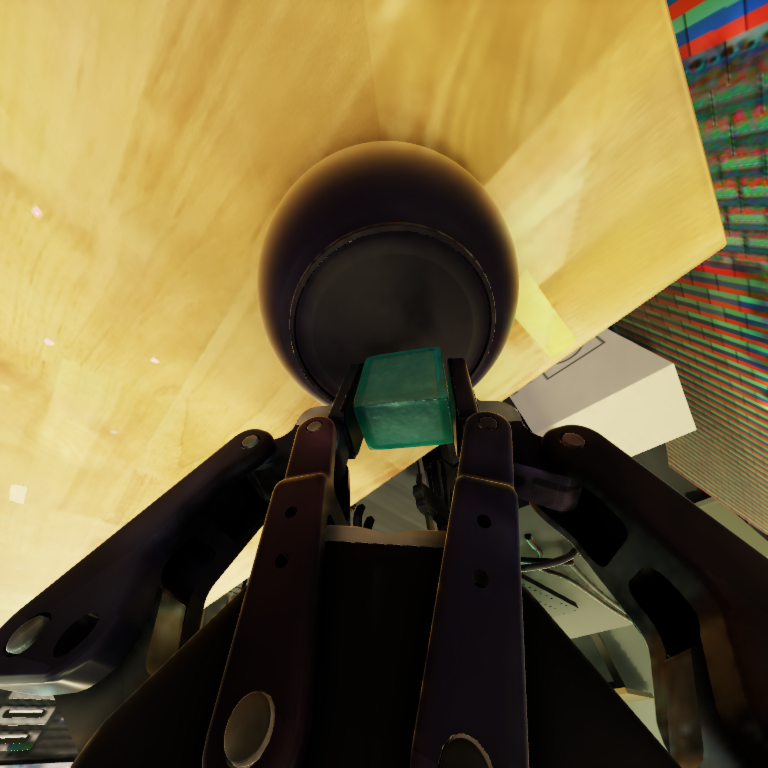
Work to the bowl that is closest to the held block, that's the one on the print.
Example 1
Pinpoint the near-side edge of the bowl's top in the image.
x=371, y=233
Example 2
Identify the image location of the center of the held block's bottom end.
x=407, y=373
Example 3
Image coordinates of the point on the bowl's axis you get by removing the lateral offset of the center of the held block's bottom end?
x=397, y=362
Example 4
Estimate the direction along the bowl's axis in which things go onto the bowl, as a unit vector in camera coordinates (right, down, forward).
[-0.05, -0.57, 0.82]
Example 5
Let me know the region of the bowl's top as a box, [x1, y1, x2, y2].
[295, 230, 489, 413]
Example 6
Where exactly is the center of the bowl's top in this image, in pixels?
x=393, y=340
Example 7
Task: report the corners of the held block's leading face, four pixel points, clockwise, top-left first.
x=366, y=356, x=439, y=343, x=446, y=390, x=379, y=398
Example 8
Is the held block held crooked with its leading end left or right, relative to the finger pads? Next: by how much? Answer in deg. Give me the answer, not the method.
1° left
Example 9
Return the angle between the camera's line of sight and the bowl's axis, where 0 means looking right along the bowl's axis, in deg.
26
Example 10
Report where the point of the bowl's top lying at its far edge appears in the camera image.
x=408, y=411
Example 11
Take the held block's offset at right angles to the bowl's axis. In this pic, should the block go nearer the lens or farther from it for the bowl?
Nearer
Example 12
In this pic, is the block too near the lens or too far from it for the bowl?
Too far
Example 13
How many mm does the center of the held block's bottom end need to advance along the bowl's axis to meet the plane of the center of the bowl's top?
22.1 mm
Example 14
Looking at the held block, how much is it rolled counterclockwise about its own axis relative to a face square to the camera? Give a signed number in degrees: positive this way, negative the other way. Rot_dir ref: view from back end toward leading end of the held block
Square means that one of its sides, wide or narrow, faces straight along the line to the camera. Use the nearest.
14
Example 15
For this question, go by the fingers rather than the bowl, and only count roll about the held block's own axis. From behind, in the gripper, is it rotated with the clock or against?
against
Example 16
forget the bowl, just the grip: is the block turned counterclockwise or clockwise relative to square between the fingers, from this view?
counterclockwise
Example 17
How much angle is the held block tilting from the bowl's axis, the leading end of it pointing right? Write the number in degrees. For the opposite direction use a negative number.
9
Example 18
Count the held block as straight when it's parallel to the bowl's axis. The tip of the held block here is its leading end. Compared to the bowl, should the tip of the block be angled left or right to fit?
Left.
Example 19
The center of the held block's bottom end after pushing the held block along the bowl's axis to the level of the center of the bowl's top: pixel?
x=402, y=351
